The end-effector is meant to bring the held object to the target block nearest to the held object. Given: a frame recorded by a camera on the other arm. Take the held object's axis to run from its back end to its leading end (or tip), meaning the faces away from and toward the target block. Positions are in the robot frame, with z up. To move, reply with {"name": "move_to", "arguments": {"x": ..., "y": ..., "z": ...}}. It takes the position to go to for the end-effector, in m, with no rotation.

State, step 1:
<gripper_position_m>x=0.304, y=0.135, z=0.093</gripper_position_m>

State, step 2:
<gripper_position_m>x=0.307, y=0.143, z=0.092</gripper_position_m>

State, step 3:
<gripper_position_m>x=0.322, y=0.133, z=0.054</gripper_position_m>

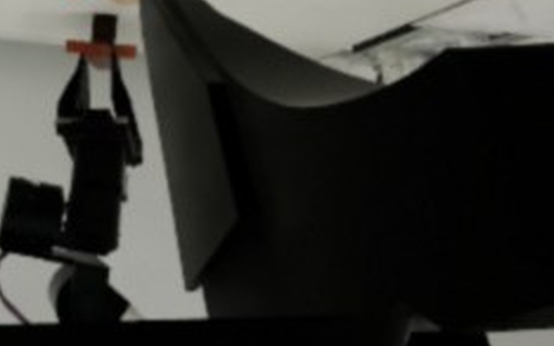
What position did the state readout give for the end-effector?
x=0.322, y=0.133, z=0.054
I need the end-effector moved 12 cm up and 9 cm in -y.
{"name": "move_to", "arguments": {"x": 0.322, "y": 0.043, "z": 0.174}}
